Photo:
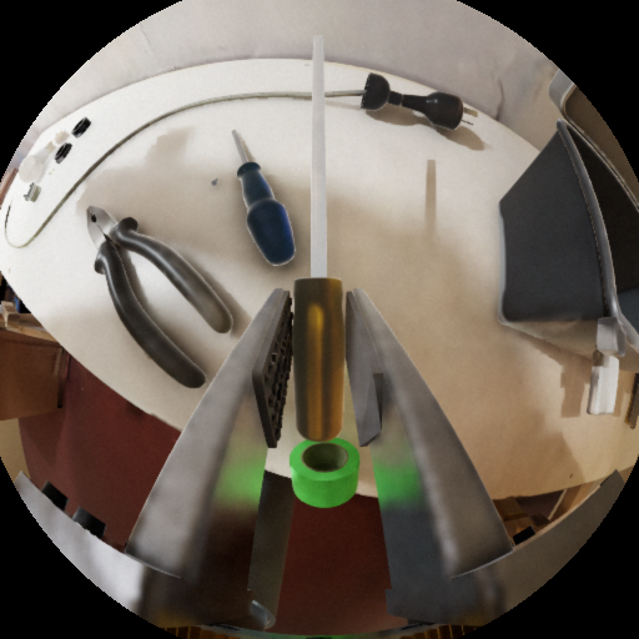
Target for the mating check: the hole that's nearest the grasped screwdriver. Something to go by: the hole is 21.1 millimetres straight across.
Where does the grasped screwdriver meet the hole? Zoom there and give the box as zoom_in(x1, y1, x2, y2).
zoom_in(180, 280, 440, 540)
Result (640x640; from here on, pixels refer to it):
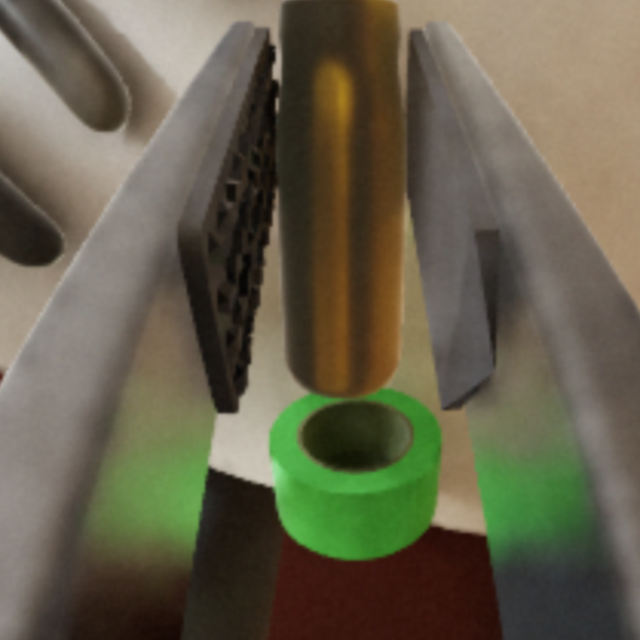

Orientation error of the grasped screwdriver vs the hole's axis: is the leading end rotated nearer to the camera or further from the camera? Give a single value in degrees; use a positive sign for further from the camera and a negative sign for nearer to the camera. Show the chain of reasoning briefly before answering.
If it were straight, the grasped screwdriver would be seen about 54° from end-on
It's seen about 55° from end-on
Its tail end leans 55 - 54 = 1° further from the camera, so its leading end points nearer to the camera
Answer: -1

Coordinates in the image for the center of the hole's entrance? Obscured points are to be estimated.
(355, 433)

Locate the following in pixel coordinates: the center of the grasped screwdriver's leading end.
(342, 377)

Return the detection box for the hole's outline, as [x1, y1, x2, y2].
[301, 401, 409, 469]

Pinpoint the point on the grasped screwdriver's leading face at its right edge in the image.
(391, 375)

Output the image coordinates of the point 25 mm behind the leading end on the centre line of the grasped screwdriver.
(341, 249)

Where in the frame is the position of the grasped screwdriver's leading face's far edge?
(342, 351)

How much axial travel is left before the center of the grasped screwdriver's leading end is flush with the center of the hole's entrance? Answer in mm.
16.8 mm

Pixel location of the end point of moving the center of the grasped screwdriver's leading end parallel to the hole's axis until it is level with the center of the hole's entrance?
(345, 444)

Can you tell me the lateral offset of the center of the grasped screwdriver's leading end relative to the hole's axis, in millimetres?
3.6
